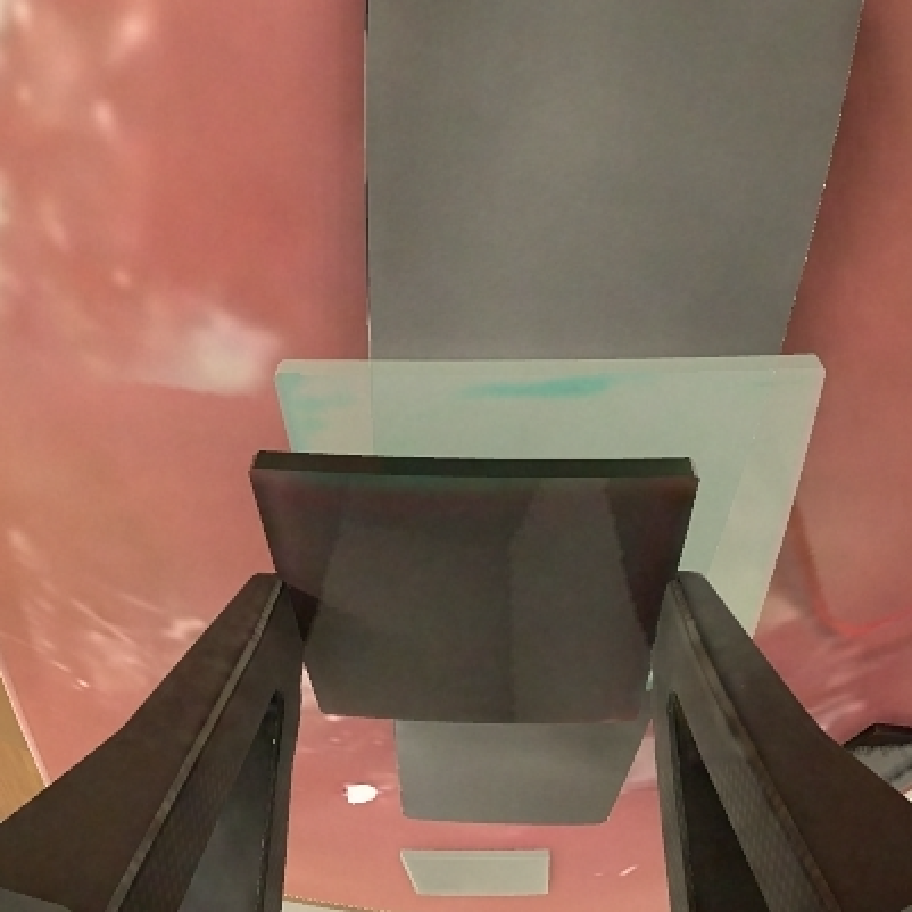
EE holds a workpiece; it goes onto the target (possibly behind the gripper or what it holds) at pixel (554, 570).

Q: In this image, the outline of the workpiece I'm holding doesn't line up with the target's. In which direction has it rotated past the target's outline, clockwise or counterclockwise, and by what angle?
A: Clockwise, 2°.
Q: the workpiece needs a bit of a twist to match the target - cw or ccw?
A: ccw
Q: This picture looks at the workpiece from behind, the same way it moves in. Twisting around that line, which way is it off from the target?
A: Clockwise.
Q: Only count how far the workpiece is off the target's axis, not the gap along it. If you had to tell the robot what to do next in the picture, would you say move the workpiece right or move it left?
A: I'd say move it right.
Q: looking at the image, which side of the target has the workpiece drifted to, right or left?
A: left
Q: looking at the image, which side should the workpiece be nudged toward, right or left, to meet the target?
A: right
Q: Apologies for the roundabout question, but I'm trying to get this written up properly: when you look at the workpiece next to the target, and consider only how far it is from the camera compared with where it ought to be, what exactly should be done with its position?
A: Move it farther from the camera
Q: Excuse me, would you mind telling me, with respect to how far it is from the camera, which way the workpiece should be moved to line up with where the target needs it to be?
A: Farther from the camera
